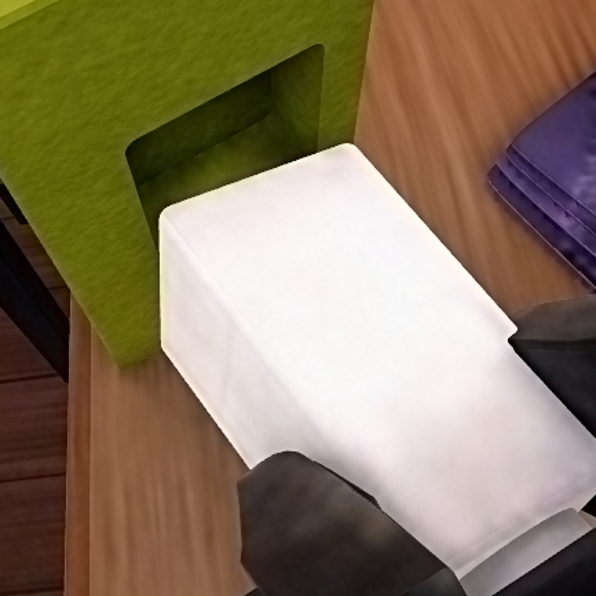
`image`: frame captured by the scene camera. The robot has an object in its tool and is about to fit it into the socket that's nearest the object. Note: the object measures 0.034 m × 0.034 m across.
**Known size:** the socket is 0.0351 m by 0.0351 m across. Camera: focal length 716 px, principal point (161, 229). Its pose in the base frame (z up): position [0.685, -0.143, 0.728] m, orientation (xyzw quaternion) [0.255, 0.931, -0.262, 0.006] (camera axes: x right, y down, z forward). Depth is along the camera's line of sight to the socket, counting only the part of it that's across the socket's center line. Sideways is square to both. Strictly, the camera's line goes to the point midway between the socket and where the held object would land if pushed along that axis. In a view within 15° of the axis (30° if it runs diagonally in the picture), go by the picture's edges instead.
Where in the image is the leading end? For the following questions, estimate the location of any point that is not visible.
(248, 246)
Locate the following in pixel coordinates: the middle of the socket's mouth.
(232, 158)
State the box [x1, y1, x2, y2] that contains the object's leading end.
[154, 135, 352, 345]
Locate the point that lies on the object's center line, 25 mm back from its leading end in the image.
(341, 362)
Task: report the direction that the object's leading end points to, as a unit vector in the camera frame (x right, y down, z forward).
[-0.45, -0.64, 0.62]
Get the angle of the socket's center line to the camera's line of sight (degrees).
59.3°
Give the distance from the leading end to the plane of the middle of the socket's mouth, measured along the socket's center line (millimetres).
14 mm
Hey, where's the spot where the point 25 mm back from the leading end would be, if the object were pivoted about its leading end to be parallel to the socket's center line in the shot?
(339, 374)
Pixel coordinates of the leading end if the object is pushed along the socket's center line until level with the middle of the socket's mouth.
(205, 186)
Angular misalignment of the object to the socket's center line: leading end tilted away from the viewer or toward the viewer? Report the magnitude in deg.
Away, 8.9°
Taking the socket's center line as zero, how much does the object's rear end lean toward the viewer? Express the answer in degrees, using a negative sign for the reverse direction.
8.9
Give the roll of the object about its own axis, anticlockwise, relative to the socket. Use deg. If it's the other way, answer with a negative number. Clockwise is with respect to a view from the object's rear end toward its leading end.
-13.8
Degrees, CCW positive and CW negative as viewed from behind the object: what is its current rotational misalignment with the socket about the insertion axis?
-13.8°
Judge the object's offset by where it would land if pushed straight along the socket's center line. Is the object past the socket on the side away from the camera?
Yes
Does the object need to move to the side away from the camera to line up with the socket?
No
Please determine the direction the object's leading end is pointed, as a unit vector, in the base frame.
[0.01, -0.99, -0.16]
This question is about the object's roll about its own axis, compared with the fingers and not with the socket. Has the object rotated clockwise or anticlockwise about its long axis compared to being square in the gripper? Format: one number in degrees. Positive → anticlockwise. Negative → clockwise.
-14.0
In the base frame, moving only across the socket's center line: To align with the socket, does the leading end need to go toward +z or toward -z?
+z
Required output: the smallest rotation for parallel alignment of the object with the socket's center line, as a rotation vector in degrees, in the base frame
[-9, 0, 0]
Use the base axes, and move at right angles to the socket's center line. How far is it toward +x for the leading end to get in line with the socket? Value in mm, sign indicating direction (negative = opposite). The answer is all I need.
-6
